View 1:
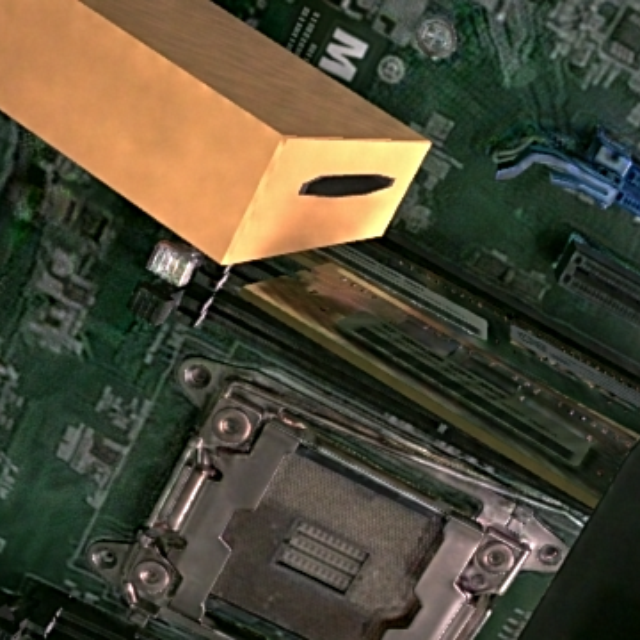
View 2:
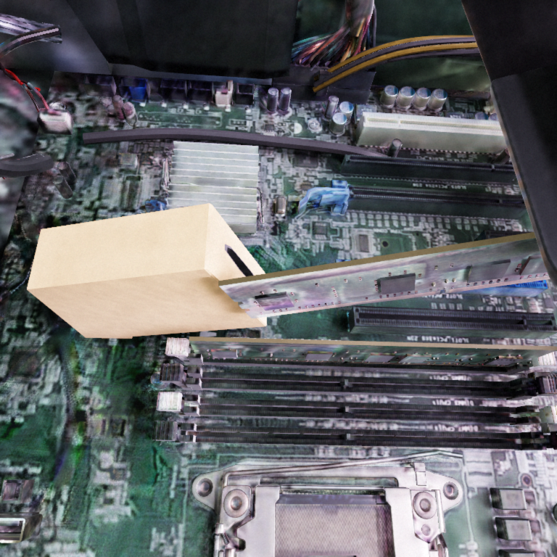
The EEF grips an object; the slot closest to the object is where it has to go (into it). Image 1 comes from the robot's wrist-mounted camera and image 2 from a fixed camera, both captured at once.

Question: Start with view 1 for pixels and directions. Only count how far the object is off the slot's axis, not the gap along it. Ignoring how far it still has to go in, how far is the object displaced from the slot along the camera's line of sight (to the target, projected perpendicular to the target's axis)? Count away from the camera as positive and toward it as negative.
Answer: -5 mm

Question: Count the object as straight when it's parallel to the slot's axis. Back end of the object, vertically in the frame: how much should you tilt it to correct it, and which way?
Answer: 4°, down

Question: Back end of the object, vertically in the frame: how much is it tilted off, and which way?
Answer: 4°, up

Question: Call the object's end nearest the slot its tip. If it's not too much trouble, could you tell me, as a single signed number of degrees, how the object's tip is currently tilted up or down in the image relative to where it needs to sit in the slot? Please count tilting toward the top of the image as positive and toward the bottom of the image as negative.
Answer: -4°

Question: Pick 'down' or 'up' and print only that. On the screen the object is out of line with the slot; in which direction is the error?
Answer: down

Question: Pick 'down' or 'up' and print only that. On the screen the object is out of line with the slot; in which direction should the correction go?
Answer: up
